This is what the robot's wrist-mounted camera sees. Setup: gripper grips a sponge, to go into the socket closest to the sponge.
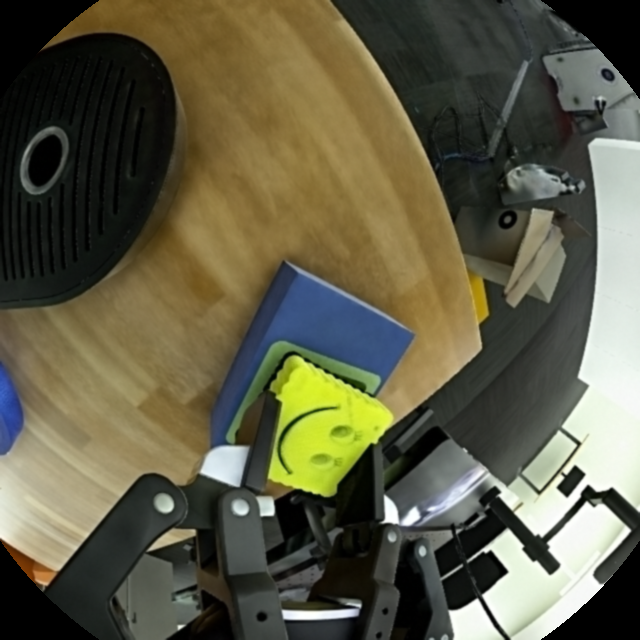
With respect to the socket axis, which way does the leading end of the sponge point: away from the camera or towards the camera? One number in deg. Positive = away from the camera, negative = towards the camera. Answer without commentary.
13
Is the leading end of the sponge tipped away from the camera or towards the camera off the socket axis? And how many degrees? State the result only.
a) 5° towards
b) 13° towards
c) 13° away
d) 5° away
c
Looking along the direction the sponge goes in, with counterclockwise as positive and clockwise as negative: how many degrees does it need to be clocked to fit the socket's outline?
7°
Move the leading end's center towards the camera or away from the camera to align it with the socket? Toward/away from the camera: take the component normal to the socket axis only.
away
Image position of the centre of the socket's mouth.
[304, 412]
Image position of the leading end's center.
[305, 418]
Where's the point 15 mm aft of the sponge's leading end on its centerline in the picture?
[313, 435]
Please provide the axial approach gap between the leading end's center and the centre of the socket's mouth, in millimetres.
9
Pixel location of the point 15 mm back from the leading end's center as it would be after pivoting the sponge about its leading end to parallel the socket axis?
[315, 441]
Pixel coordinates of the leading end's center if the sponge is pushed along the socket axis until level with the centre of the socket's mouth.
[300, 406]
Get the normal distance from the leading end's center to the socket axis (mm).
5
